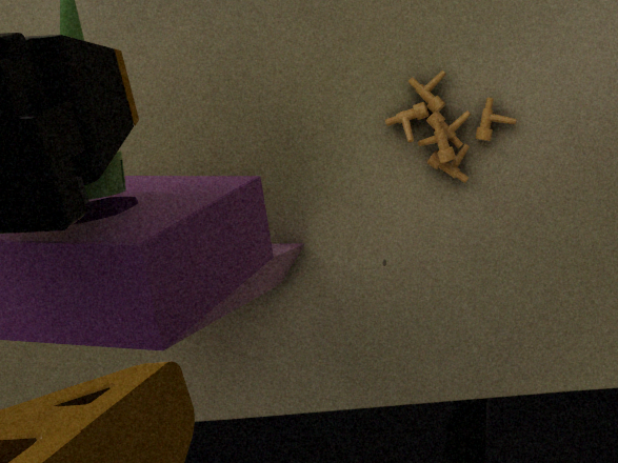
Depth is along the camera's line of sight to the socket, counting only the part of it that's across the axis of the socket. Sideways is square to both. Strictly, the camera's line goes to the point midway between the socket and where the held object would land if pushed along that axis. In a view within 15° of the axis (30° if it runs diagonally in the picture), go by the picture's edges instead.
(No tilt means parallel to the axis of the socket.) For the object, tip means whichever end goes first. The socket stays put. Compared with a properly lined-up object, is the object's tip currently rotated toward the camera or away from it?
The tip is rotated 6° toward the camera.

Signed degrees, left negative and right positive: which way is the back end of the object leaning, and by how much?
+5°

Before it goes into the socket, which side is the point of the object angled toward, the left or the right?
It's angled toward the left.

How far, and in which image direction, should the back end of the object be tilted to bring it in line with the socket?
5° to the left

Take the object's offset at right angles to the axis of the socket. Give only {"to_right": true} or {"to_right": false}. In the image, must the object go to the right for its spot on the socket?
{"to_right": true}

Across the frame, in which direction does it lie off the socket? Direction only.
left
